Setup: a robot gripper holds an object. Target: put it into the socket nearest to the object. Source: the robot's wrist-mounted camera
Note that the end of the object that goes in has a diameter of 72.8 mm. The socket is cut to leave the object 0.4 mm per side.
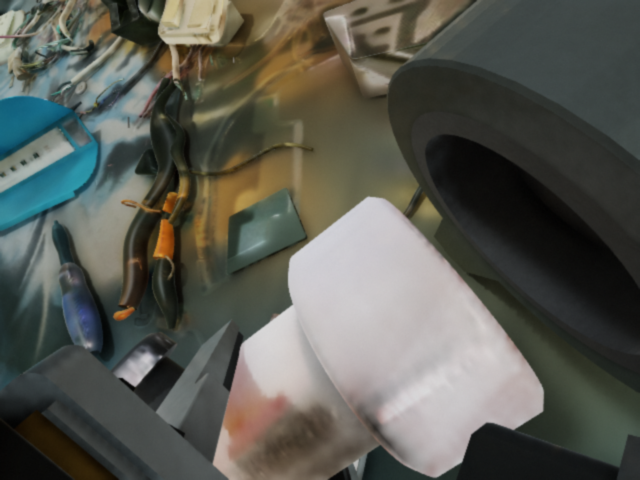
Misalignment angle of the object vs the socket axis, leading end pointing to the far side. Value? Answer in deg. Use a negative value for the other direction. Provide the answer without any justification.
0
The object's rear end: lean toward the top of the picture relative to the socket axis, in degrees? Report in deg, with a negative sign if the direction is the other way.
1
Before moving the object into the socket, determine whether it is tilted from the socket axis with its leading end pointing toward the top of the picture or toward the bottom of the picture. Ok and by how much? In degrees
down, 1 deg
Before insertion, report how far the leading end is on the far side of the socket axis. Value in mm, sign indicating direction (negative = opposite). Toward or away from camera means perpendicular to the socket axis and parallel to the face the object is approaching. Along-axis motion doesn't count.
3.4
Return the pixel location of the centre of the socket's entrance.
[512, 240]
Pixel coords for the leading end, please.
[450, 286]
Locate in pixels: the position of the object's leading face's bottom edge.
[539, 393]
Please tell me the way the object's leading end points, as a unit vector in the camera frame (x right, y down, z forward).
[0.78, -0.61, -0.13]
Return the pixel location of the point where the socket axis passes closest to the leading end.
[451, 285]
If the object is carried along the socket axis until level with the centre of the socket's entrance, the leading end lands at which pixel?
[509, 242]
